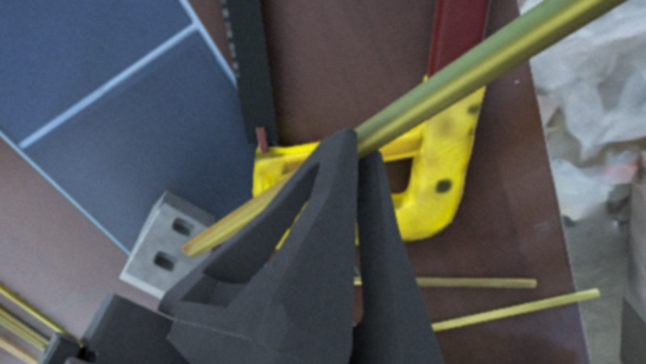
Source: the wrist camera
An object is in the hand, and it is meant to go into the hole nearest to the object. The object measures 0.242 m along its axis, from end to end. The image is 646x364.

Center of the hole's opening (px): [166, 261]
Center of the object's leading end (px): [189, 251]
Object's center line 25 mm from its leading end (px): [210, 237]
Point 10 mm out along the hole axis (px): [170, 257]
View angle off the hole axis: 19.3°
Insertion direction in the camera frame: [-0.45, 0.34, 0.82]
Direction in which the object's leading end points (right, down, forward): [-0.57, 0.38, 0.73]

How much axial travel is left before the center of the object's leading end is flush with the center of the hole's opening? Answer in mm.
Can't tell exactly at this size: about 12 to 38 mm. A closer look would help.
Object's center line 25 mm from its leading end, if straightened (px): [204, 240]
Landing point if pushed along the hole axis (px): [173, 263]
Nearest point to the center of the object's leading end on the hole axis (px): [181, 248]

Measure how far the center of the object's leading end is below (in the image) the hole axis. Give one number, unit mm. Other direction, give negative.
1.1

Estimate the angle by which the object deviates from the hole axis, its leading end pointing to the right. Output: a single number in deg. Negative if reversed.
-7.7

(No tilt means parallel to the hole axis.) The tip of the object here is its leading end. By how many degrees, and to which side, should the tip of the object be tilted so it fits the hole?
7.7° to the right

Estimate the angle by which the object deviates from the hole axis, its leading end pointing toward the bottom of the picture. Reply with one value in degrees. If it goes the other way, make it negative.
3.8

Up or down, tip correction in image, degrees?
Up 3.8°
